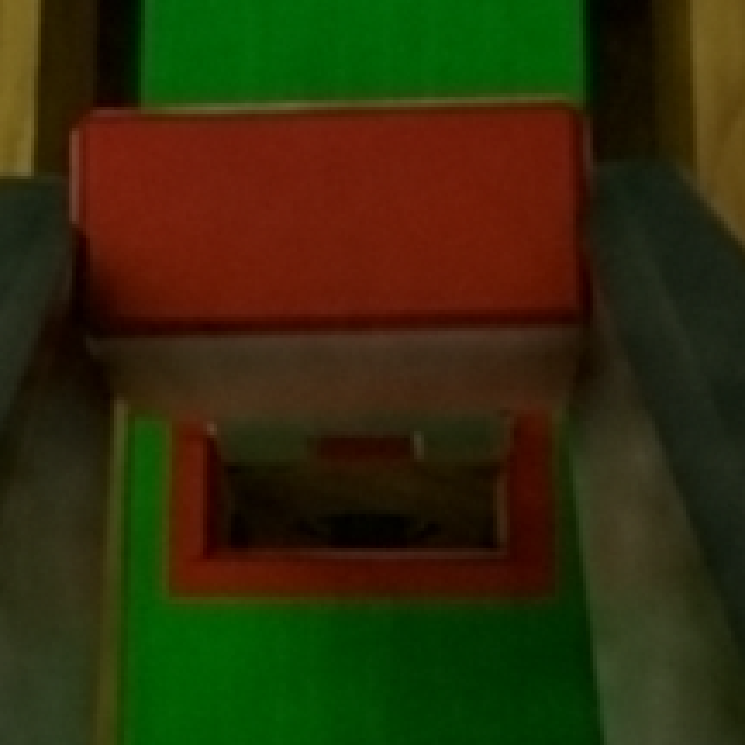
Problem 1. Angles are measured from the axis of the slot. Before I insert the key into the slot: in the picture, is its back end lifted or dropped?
Dropped
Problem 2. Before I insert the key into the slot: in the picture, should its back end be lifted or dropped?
Lifted
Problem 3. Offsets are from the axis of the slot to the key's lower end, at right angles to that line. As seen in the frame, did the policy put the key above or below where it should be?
Above
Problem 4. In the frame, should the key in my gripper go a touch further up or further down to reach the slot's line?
down
